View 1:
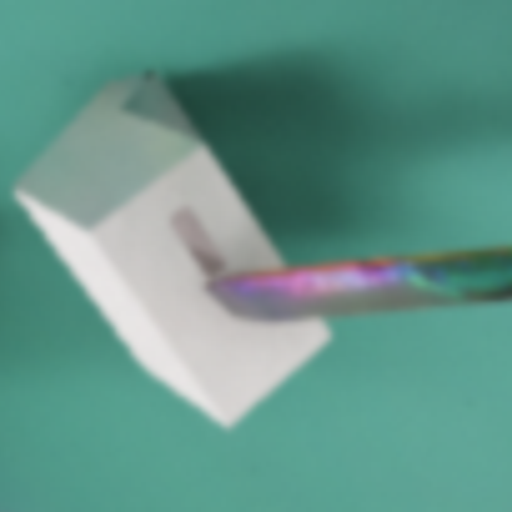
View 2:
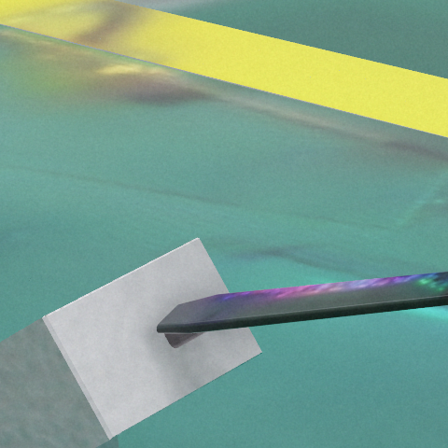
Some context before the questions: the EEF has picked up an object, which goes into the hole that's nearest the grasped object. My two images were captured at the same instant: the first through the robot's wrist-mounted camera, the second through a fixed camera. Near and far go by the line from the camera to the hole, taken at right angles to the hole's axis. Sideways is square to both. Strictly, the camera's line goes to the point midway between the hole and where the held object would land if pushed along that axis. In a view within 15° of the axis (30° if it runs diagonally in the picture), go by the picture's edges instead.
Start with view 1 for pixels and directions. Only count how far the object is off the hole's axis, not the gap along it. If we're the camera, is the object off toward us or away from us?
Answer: away from us

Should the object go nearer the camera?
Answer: Yes

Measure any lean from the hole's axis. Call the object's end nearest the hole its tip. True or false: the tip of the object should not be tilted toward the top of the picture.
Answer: False

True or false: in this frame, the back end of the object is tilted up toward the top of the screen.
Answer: True

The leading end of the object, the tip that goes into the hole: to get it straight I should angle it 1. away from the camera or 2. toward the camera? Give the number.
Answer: 1

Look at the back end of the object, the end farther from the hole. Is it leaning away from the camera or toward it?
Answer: Away

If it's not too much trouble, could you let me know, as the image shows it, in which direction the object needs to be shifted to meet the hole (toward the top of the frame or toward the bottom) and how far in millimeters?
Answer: Toward the top of the frame, 6.9 mm

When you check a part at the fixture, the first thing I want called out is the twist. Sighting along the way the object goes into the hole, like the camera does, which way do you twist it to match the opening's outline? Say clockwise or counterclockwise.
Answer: clockwise

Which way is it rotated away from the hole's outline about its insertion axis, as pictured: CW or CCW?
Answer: CCW

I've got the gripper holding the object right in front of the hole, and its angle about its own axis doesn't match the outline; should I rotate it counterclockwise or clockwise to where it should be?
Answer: Rotate it 10° clockwise.
